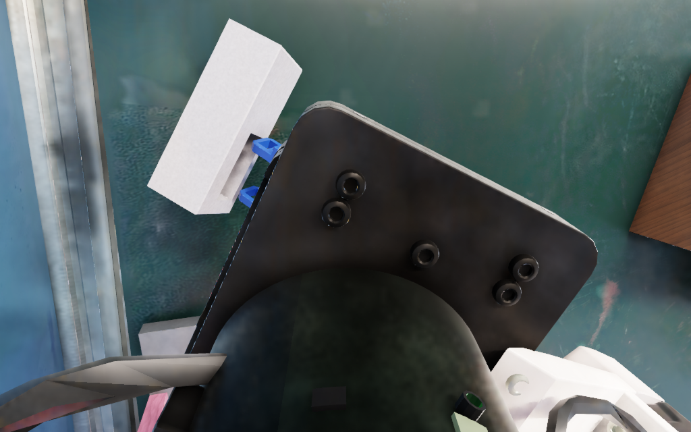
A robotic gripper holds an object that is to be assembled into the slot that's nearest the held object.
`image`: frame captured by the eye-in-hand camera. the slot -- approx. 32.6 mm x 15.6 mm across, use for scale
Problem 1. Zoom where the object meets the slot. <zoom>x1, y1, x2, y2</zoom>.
<zoom>190, 110, 310, 230</zoom>
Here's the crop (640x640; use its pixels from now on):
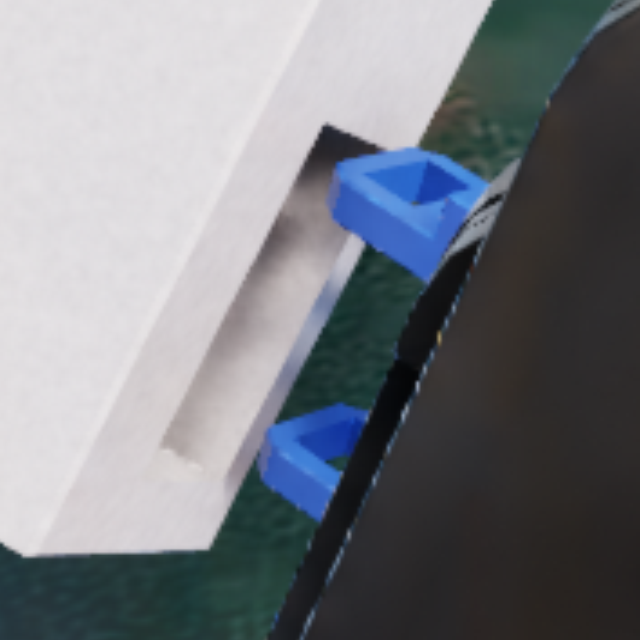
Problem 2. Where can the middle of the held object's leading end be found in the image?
(331, 306)
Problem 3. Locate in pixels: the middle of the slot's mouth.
(270, 311)
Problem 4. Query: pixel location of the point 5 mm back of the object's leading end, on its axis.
(374, 335)
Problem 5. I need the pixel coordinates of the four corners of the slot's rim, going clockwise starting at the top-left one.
(324, 122), (392, 152), (221, 482), (140, 480)
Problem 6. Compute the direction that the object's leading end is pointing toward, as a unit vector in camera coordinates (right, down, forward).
[-0.79, -0.52, 0.32]
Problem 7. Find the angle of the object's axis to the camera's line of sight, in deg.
58°
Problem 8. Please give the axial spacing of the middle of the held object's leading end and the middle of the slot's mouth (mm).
2 mm
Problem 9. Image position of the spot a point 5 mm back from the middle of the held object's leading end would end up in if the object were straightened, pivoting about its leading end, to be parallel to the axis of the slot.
(380, 334)
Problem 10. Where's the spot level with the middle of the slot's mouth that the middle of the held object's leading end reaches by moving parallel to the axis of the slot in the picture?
(312, 296)
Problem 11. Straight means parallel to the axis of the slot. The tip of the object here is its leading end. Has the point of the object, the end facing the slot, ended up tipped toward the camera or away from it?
Away from it
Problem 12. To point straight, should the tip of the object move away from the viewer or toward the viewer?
toward
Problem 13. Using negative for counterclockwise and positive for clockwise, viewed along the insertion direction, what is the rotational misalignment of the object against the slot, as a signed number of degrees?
-24°
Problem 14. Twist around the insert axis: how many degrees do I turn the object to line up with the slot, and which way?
24°, clockwise
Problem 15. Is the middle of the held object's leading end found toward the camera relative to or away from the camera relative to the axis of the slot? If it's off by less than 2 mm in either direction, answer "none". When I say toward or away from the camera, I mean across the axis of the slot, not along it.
Away
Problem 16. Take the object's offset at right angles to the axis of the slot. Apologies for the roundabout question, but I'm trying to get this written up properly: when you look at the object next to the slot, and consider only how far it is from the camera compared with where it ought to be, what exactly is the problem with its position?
It's too far from the camera
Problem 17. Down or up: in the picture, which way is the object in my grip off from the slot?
up
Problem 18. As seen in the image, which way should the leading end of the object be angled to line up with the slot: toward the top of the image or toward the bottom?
bottom
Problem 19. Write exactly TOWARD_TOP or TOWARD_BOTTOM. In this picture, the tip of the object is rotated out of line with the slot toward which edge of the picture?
TOWARD_TOP
